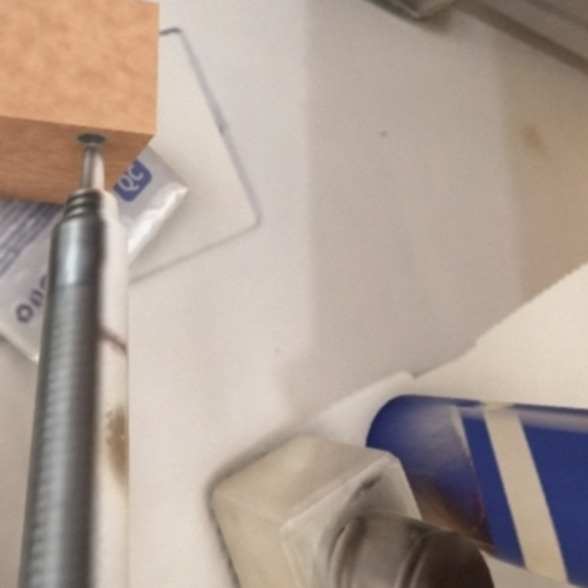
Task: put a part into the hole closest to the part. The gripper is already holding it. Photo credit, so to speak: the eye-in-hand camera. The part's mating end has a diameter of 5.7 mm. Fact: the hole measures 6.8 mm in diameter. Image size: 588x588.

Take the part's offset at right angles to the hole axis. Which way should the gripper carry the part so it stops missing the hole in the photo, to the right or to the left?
It should carry it to the left.
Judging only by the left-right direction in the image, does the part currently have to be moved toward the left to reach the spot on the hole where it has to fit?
Yes
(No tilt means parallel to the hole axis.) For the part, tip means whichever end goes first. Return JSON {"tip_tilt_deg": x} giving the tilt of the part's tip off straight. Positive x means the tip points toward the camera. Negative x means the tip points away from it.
{"tip_tilt_deg": -24}
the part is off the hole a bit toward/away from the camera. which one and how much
away, 4.5 mm
